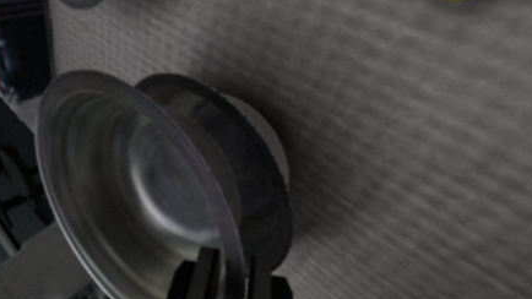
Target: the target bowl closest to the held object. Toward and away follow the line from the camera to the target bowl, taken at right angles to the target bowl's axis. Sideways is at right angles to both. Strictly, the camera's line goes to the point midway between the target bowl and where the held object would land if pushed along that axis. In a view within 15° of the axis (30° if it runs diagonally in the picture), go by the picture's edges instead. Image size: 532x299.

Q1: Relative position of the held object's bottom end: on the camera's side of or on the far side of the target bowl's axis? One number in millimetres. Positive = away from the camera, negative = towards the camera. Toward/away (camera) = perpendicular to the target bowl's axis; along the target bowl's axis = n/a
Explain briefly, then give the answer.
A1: Leading end at x=178, y=179, target bowl at x=190, y=183
Gap along the axis ≈ 11.2 mm
Pushed straight in, it lands at x=192, y=170
Its miss has a component of 9.2 px towards the camera
Scale that way ≈ 0.95 px/mm
Offset = 9.2 / 0.95 = 9.7 mm
Answer: -9.7
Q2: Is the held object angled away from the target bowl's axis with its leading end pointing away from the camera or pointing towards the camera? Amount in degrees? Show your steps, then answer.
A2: Leading end at x=178, y=179
30 mm back along its center line: x=139, y=204
If it were straight, that would be at x=136, y=207
The difference has a component of 3.7 px towards the camera
At about 0.81 px/mm, that's 3.7 / 0.81 = 4.6 mm
Its back end leans asin(4.6 / 30) = 9° that way, so its leading end points away from the camera
Answer: 9° away
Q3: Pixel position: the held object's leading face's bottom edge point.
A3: x=214, y=234
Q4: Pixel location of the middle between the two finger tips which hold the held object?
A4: x=232, y=283
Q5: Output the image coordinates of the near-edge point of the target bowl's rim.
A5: x=252, y=143
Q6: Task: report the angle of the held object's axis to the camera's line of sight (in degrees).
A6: 49
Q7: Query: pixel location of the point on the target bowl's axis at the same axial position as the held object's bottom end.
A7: x=176, y=192
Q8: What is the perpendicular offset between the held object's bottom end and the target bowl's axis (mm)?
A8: 11.1
